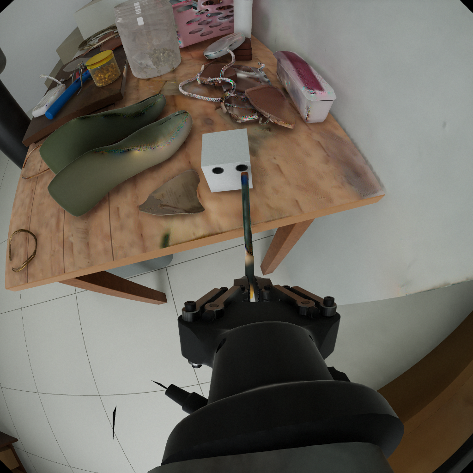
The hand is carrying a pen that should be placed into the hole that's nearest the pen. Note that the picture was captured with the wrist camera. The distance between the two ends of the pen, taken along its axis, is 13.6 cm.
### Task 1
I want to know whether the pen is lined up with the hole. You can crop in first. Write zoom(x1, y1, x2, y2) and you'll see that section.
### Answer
zoom(220, 140, 320, 240)
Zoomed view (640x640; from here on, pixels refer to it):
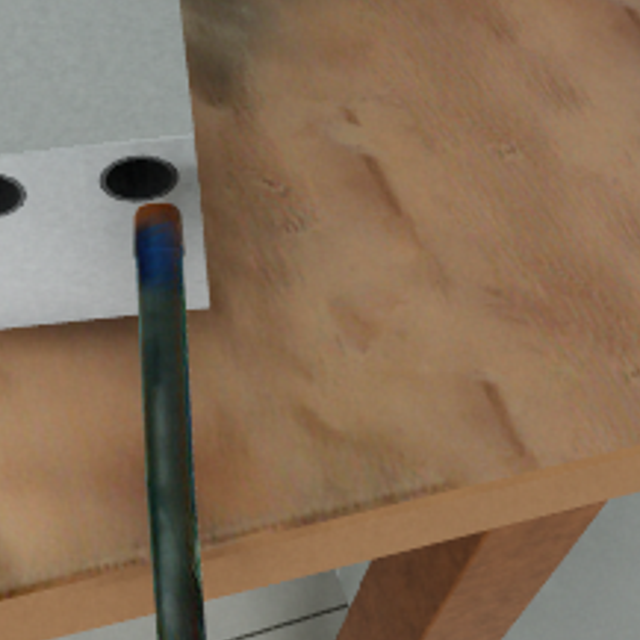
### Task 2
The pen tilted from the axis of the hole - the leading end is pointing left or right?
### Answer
Right
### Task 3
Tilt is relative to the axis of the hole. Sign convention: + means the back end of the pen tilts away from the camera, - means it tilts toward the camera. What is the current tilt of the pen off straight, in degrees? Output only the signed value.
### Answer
+15
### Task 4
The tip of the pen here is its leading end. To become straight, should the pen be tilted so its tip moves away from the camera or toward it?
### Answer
It should be tilted so its tip moves away from the camera.
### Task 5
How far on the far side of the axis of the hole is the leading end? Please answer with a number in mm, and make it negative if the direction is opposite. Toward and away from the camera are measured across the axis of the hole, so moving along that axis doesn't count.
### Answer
-1.7
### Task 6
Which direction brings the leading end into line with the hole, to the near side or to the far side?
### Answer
Far side
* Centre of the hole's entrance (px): [139, 179]
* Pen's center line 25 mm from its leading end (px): [164, 345]
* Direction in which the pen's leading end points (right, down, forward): [-0.04, -1.00, 0.08]
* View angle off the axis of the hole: 53°
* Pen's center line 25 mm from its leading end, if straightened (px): [167, 329]
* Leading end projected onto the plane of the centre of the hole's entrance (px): [154, 172]
